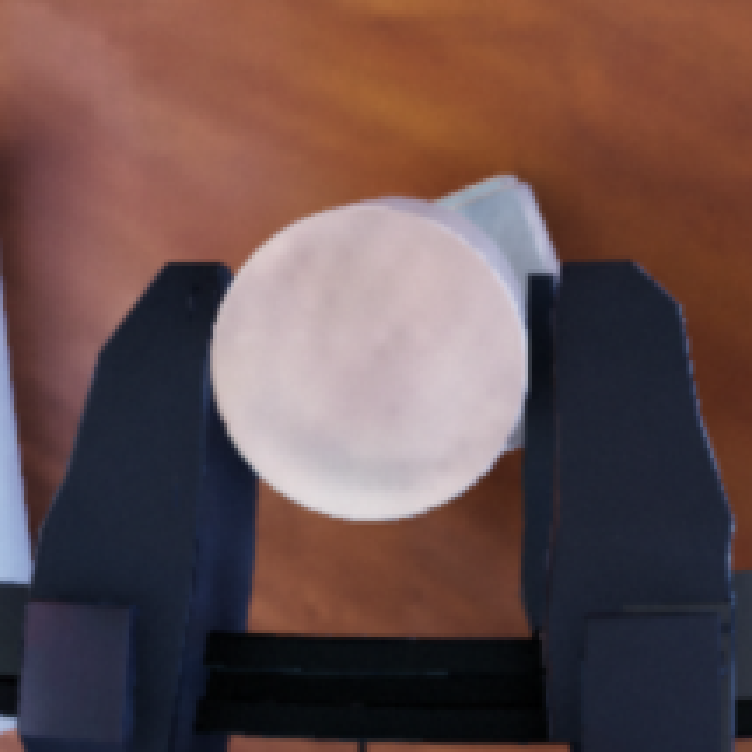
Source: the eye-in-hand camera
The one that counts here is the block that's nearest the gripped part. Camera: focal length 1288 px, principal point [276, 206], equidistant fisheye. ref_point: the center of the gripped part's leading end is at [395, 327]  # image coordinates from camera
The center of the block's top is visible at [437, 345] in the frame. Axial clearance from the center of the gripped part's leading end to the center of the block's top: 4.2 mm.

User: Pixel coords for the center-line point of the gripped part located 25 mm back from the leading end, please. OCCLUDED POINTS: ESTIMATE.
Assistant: [371, 360]

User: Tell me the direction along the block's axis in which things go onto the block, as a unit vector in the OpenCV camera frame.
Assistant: [0.28, -0.04, 0.96]

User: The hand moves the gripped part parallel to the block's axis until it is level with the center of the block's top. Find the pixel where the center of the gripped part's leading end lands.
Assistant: [402, 322]

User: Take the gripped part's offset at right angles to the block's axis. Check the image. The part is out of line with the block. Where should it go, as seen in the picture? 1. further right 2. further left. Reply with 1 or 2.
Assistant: 1

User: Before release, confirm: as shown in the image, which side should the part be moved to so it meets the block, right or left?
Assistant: Right

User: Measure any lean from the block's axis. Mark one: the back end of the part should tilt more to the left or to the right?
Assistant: left

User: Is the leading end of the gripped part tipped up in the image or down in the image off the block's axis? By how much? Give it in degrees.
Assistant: down, 1°

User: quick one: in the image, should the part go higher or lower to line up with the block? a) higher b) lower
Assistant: b
